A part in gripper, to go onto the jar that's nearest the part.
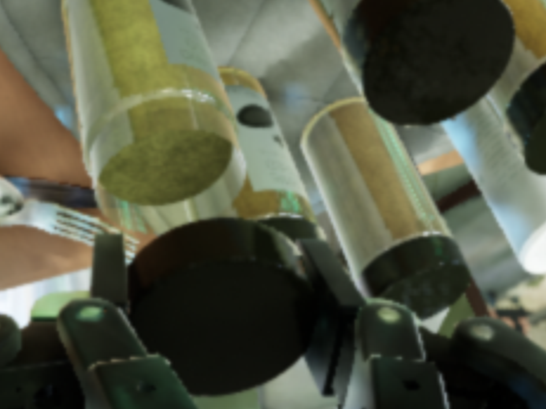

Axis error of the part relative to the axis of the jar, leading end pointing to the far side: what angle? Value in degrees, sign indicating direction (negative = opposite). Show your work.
If it were straight, the part would be seen about 59° from end-on
It's seen about 44° from end-on
Its tail end leans 59 - 44 = 15° to the near side, so its leading end points to the far side
Answer: 15

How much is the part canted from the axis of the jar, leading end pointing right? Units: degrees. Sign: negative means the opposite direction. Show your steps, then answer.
Leading end at [213, 292]
10 mm back along its center line: [219, 323]
If it were straight, that would be at [222, 329]
The difference has a component of 1.4 px left
At about 4.51 px/mm, that's 1.4 / 4.51 = 0.3 mm
Its tail end leans asin(0.3 / 10) = 2° that way, so its leading end points right
Answer: 2

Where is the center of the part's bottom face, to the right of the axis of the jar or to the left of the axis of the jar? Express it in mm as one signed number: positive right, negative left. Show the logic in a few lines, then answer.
Leading end at [213, 292], jar at [165, 160]
Gap along the axis ≈ 42.9 mm
Pushed straight on, it lands at [179, 158]
Its miss has a component of 13.8 px right
Scale that way ≈ 3.74 px/mm
Offset = 13.8 / 3.74 = 3.7 mm
Answer: 3.7

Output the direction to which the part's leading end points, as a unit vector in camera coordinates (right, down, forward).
[-0.04, -0.59, 0.81]
